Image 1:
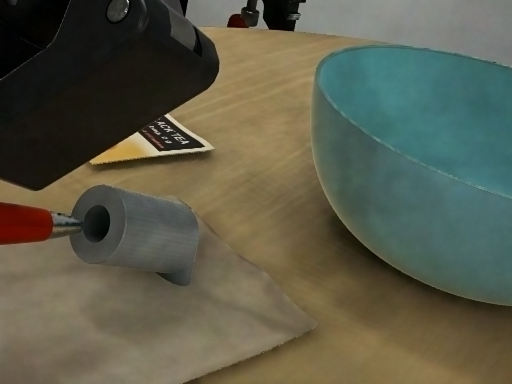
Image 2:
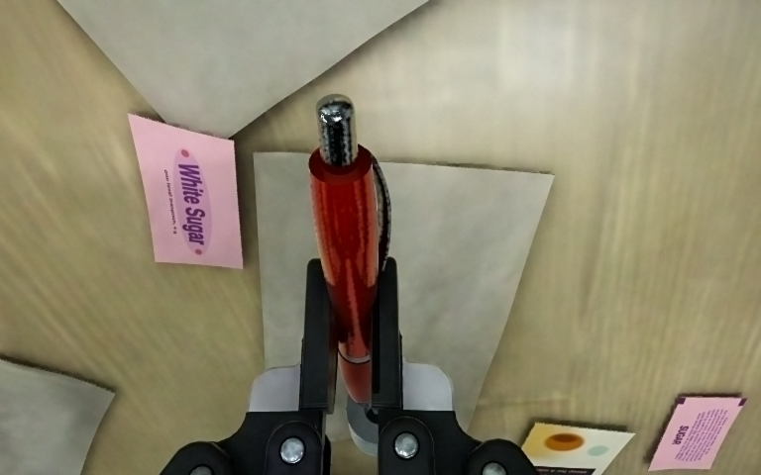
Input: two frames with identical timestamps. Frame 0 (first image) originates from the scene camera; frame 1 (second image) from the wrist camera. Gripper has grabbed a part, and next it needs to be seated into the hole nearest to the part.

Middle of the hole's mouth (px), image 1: (96, 223)
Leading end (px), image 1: (80, 226)
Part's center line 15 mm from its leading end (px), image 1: (43, 224)
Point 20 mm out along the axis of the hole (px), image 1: (51, 215)
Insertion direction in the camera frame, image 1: [0.56, 0.17, 0.81]
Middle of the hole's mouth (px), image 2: (380, 407)
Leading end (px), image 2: (364, 402)
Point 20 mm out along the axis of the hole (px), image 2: (380, 395)
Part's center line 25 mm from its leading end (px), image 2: (361, 378)
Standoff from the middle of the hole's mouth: 12.5 mm
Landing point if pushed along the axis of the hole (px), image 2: (364, 409)
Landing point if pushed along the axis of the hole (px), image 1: (107, 230)
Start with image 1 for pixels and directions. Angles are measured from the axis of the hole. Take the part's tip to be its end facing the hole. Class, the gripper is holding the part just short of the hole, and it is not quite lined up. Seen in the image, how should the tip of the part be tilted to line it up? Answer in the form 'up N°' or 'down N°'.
down 6°
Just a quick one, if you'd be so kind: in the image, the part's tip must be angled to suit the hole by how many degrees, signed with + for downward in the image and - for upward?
+6°
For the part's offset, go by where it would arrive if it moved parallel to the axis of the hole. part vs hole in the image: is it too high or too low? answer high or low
low
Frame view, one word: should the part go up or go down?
up
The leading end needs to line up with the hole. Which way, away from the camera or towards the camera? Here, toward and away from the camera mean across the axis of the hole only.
Away
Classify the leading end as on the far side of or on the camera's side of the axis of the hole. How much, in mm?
6.0 mm to the camera's side
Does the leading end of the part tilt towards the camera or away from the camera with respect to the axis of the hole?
Towards
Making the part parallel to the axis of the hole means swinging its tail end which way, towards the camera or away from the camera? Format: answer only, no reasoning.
Towards
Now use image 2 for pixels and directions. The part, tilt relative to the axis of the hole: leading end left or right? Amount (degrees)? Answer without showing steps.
1 degree right
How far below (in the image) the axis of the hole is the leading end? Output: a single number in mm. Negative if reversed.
0.8
